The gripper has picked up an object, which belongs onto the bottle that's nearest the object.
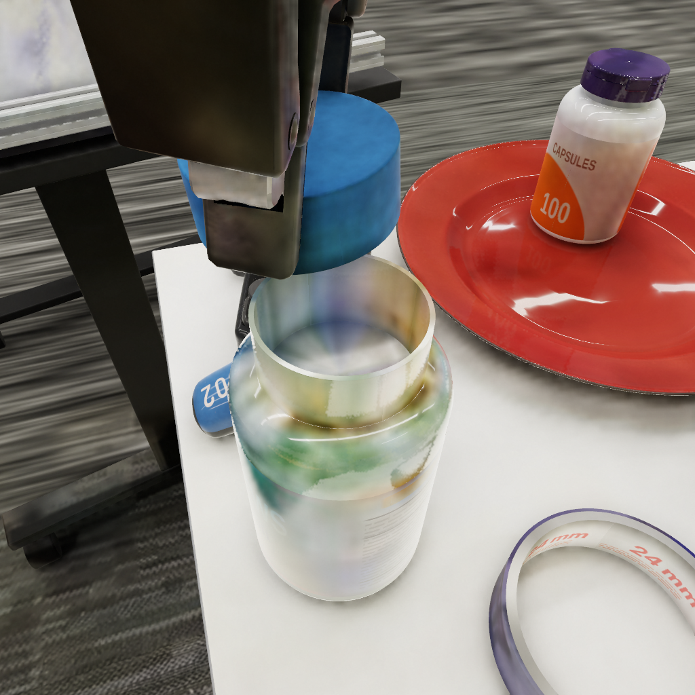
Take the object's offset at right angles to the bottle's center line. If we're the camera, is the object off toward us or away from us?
away from us

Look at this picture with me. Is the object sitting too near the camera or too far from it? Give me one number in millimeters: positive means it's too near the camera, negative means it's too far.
-27.4 mm

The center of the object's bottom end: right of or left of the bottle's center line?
left

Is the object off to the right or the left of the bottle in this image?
The left

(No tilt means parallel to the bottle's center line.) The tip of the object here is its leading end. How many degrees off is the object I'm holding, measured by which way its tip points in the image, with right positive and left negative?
5°

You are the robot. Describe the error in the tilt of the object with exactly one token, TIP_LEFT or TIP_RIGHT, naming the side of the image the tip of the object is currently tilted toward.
TIP_RIGHT

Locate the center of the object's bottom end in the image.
(298, 209)

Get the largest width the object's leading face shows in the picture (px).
205

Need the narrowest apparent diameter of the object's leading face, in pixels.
116

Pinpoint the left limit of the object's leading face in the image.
(198, 217)

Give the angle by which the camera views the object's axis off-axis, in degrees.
57

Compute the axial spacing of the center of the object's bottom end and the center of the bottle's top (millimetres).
14.6

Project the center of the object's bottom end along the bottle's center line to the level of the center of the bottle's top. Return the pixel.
(300, 249)
